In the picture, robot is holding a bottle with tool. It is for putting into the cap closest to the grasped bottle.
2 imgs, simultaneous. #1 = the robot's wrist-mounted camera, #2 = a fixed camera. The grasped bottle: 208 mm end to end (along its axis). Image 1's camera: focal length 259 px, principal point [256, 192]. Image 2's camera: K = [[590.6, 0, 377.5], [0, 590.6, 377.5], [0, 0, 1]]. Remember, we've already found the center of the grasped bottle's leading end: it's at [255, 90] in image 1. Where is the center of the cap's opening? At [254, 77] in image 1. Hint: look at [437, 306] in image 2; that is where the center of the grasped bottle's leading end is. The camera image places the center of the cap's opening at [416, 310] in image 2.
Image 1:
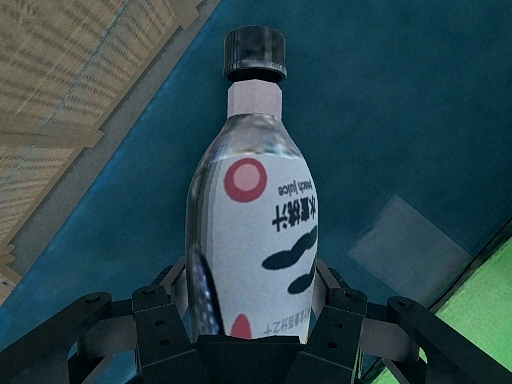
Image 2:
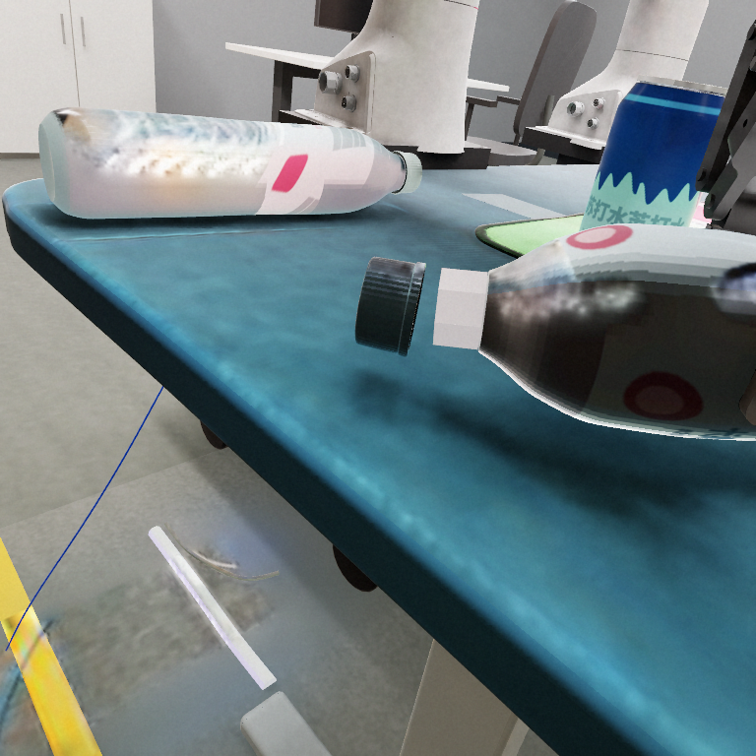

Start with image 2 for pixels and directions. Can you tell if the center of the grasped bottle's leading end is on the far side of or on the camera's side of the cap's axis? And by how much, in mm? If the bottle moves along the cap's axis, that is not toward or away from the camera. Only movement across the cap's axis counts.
camera's side, 0.8 mm
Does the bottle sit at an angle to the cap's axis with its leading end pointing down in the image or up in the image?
down
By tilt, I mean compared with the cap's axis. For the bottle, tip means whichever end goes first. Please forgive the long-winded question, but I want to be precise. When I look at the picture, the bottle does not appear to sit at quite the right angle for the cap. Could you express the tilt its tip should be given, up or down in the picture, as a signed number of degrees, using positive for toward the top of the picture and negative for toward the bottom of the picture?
+5°
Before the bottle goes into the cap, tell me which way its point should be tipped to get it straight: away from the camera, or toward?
Toward
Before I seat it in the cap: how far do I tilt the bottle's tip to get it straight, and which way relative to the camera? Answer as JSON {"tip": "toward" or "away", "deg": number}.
{"tip": "toward", "deg": 3}
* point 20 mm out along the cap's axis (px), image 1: [254, 116]
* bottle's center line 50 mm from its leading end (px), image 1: [253, 186]
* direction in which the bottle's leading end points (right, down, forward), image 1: [0.02, -1.00, -0.03]
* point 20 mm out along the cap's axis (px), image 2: [472, 321]
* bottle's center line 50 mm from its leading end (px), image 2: [585, 322]
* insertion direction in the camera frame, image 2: [-0.98, -0.20, 0.06]
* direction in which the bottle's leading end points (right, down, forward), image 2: [-0.98, -0.12, 0.12]
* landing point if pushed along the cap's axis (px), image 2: [417, 303]
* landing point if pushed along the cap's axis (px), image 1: [255, 76]
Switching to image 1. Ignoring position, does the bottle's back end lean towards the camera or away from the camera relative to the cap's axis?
towards
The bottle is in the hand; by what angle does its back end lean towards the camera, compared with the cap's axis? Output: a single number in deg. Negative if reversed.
+5
